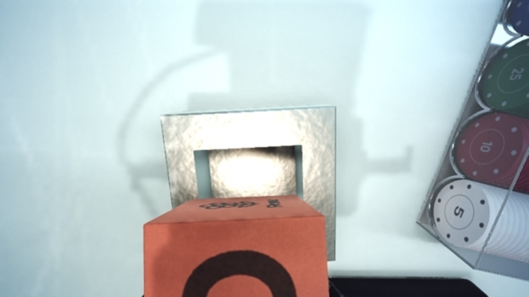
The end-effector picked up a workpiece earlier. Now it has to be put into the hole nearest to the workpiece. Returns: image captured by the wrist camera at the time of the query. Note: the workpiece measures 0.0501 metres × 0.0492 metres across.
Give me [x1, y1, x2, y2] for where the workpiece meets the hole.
[120, 17, 400, 297]
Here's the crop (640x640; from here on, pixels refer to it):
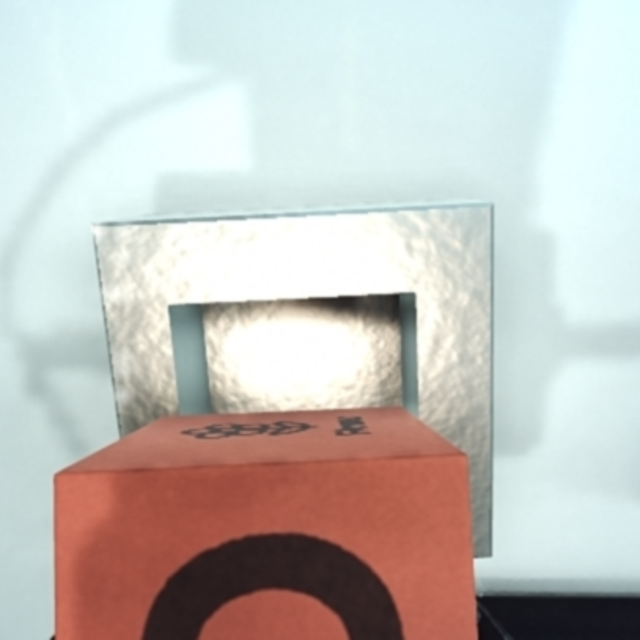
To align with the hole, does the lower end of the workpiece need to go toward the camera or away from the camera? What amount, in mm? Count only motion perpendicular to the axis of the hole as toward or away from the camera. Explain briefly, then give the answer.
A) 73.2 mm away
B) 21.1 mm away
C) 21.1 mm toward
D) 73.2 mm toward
Leading end at (287, 531), hole at (299, 413)
Gap along the axis ≈ 11.9 mm
Pushed straight in, it lands at (290, 500)
Its miss has a component of 87.7 px away from the camera
Scale that way ≈ 4.16 px/mm
Offset = 87.7 / 4.16 = 21.1 mm
Answer: C
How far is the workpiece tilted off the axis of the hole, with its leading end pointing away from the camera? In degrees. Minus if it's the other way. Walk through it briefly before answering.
If it were straight, the workpiece would be seen about 33° from end-on
It's seen about 18° from end-on
Its tail end leans 33 - 18 = 15° toward the camera, so its leading end points away from the camera
Answer: +15
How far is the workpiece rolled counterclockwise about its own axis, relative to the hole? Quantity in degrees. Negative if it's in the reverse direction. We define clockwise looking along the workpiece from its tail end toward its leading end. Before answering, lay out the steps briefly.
Across its leading end, its midline runs from (164, 537) to (408, 525)
Matched to the hole, that would run from (164, 540) to (408, 523)
So it's rolled about 1° clockwise
Answer: -1
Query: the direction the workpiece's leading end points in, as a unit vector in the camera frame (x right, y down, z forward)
[-0.03, 0.07, 1.00]
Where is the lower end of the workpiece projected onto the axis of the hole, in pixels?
(296, 436)
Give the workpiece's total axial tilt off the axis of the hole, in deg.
15°
